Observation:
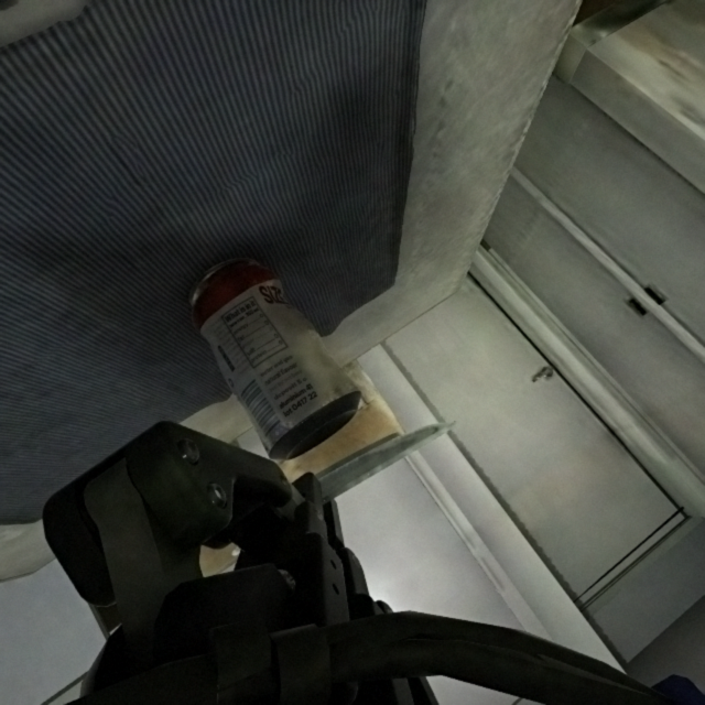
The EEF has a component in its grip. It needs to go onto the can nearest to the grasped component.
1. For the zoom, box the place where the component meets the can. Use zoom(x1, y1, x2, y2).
zoom(240, 330, 450, 540)
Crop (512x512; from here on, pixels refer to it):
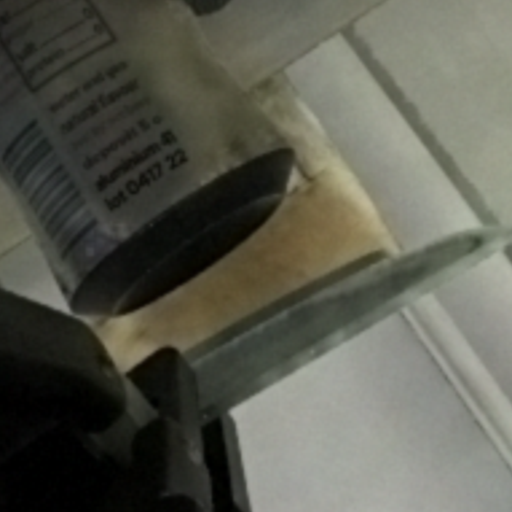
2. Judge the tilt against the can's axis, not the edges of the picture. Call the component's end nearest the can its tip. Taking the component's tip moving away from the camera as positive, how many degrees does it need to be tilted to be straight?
2°
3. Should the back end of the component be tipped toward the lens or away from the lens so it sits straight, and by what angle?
Toward the lens, 2°
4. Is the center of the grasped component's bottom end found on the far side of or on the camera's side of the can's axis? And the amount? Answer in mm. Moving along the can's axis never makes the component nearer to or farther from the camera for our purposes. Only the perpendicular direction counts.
Unclear from this view: probably between 17 mm to the camera's side and 1 mm to the camera's side. A closer look or another angle would help.
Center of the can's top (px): (196,256)
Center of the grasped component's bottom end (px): (243,329)
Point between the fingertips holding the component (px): (153,419)
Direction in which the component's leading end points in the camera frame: [-0.48, -0.84, 0.27]
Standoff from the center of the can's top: 22 mm
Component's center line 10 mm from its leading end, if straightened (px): (266,366)
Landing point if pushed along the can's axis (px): (194,252)
